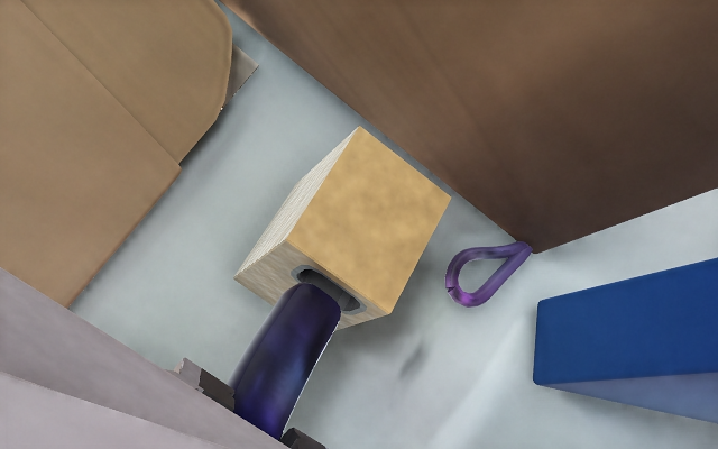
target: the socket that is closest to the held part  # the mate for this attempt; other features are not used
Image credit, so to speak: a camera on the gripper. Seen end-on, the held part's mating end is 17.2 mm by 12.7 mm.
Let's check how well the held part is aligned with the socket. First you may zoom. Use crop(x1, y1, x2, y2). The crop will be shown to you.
crop(190, 239, 400, 449)
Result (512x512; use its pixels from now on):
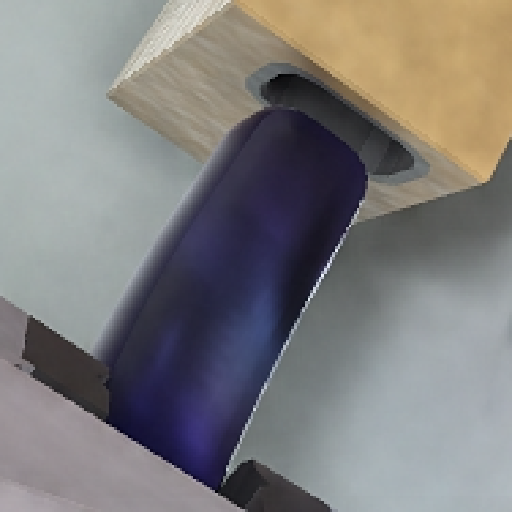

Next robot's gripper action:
Swing the held part's back end 4° farther from the camera, pivoting on its leading end. Shift the held part 0.0018 m right. Then guide it straight in.

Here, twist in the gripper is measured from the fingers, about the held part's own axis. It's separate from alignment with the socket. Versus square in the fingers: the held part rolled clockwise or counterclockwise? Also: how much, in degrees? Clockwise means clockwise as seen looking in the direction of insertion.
Clockwise, 2°

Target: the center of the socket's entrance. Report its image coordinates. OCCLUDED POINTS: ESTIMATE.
(336, 125)

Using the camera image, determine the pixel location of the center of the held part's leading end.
(313, 133)

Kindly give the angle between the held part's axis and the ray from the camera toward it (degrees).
67°

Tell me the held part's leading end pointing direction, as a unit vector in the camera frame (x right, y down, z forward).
[0.43, -0.75, 0.50]

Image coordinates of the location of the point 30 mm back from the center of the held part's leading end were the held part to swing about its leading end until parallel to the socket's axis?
(178, 363)

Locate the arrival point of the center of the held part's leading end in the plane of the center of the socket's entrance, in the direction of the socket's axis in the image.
(322, 118)

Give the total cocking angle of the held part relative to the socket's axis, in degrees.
4°
